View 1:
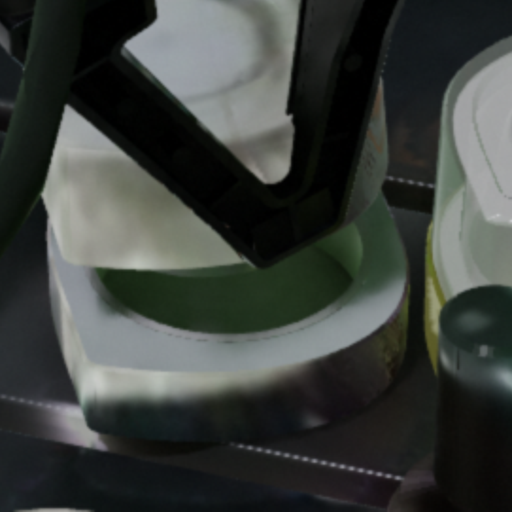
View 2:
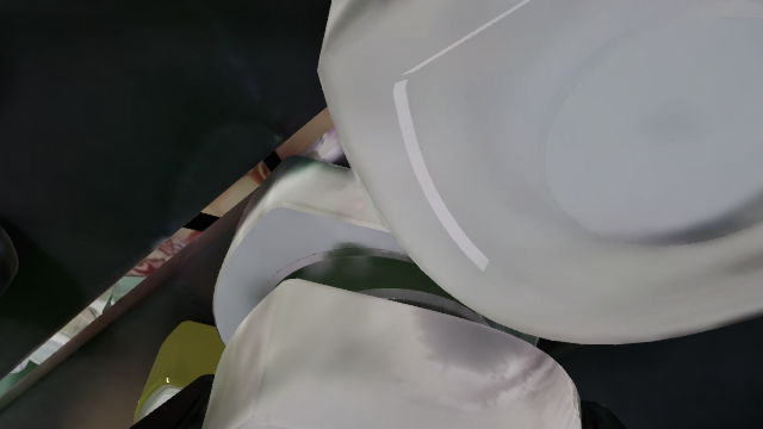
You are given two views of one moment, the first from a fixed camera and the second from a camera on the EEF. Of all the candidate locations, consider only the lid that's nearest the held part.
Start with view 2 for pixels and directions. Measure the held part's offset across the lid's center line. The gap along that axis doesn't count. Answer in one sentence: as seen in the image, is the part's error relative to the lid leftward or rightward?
Its error is rightward.
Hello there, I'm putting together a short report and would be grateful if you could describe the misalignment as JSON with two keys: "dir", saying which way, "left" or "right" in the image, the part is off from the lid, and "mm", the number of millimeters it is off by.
{"dir": "right", "mm": 4}
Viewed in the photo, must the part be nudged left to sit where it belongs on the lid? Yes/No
Yes
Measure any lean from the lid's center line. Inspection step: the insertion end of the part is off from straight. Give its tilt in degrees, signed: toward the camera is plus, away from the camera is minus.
-3°
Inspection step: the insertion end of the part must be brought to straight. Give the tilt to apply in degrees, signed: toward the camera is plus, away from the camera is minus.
3°
